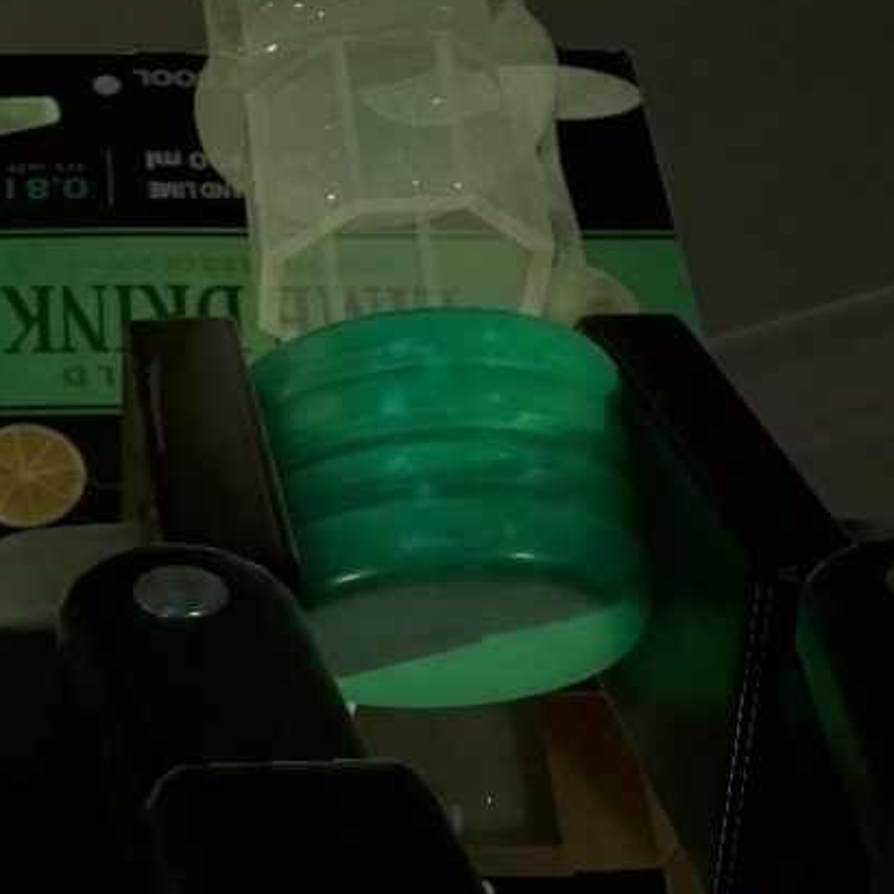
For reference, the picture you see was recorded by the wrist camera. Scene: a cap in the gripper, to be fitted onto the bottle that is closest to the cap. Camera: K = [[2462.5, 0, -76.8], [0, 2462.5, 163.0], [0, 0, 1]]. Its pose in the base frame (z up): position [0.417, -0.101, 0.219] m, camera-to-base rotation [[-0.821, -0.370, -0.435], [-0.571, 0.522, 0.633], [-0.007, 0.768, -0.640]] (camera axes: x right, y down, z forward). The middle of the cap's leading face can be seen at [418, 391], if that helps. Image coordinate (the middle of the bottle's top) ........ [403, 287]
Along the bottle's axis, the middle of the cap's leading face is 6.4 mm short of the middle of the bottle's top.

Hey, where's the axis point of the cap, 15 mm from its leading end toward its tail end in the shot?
[442, 608]
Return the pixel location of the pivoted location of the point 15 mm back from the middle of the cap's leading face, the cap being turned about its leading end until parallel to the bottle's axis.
[448, 593]
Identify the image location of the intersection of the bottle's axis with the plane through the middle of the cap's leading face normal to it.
[414, 366]
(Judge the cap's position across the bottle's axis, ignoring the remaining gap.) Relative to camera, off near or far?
Far
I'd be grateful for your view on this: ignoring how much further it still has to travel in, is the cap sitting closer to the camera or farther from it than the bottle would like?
farther
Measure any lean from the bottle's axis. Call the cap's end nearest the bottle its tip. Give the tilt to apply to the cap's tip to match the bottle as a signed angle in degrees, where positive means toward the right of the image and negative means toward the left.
-2°
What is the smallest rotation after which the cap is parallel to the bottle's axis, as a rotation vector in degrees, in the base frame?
[7, 5, 0]
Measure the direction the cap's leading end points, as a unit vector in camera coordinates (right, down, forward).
[0.01, -0.85, 0.52]
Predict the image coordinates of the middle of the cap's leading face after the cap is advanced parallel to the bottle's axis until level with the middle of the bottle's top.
[407, 312]
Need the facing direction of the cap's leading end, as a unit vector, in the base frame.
[0.08, -0.12, -0.99]
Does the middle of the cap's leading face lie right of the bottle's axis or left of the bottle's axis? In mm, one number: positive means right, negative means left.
0.0
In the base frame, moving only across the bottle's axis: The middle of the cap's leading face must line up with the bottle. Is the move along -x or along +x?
+x
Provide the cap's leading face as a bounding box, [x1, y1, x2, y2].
[222, 299, 620, 472]
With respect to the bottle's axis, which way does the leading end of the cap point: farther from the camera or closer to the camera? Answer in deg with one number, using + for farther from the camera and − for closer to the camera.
-8
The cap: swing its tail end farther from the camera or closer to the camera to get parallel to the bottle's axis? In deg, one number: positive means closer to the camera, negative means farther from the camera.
8
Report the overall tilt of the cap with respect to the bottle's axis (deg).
8 degrees
